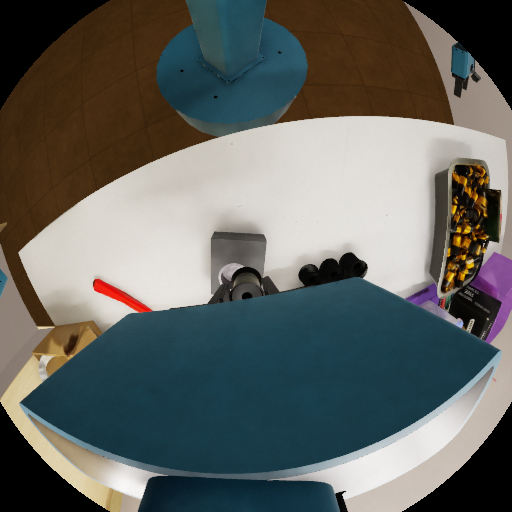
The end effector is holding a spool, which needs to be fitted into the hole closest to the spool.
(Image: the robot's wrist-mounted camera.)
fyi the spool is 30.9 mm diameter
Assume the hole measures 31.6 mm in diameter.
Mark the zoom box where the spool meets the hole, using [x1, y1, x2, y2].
[180, 220, 280, 320]
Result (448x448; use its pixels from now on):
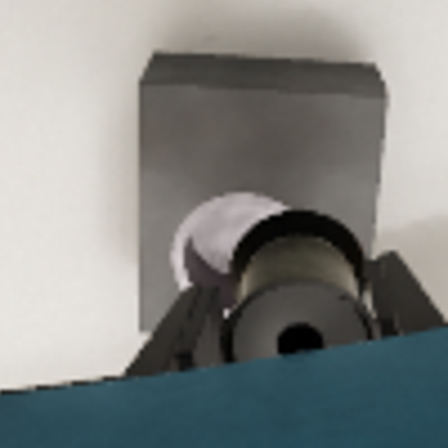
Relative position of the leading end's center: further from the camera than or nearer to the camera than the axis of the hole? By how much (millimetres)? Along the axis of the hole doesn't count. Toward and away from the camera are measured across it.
12.5 mm nearer
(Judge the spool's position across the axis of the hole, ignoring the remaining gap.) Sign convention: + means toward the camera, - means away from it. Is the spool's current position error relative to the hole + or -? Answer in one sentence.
The error is +.
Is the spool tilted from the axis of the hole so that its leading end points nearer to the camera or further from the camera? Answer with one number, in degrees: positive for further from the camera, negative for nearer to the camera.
1
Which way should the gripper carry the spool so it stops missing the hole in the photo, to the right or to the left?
It should carry it to the left.
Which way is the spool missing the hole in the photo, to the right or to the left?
It's missing it to the right.
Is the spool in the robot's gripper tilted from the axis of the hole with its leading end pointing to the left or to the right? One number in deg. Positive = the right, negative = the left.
1
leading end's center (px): (298, 273)
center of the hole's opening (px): (242, 259)
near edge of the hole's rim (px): (243, 203)
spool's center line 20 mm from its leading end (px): (299, 316)
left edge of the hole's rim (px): (182, 258)
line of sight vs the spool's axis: 26°
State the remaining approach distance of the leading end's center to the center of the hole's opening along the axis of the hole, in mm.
Unclear from this far: about 19 to 44 mm. A closer look would help.
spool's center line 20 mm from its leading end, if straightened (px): (300, 318)
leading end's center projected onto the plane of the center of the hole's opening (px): (295, 216)
